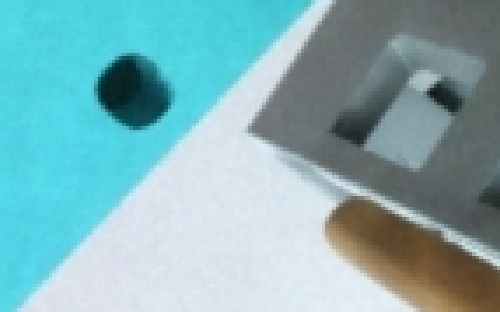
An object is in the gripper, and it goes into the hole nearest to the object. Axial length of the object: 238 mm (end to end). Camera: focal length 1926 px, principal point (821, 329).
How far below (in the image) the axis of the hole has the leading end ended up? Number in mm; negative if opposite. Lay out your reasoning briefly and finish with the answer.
Leading end at (355, 228), hole at (135, 91)
Gap along the axis ≈ 89.2 mm
Pushed straight in, it lands at (153, 122)
Its miss has a component of 31.8 px toward the bottom of the picture
Scale that way ≈ 7.04 px/mm
Offset = 31.8 / 7.04 = 4.5 mm
Final answer: 4.5
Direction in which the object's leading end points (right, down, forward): [-0.51, -0.23, 0.83]
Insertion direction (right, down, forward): [-0.52, -0.21, 0.82]
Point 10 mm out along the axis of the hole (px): (152, 99)
